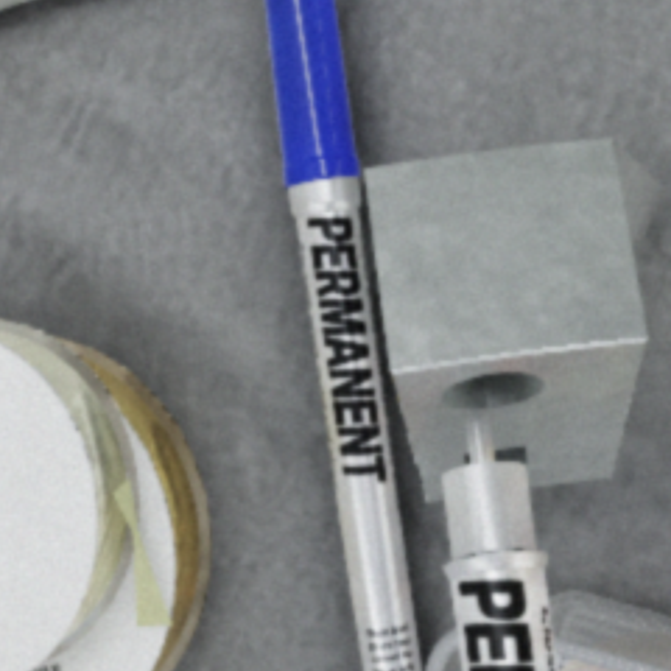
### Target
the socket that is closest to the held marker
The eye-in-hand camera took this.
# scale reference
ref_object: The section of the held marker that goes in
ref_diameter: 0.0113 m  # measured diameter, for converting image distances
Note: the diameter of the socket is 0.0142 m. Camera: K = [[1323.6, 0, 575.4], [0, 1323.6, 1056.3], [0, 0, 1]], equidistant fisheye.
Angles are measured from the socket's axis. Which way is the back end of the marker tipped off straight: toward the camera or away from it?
The back end is tipped away from the camera.
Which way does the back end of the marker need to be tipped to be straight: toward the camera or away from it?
The back end needs to be tipped toward the camera.
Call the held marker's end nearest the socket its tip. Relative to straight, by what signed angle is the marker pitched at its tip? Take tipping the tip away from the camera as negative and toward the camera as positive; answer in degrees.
+4°
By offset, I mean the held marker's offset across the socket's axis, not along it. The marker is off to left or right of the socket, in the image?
Left
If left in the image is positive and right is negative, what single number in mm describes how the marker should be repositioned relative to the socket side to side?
-2.6 mm
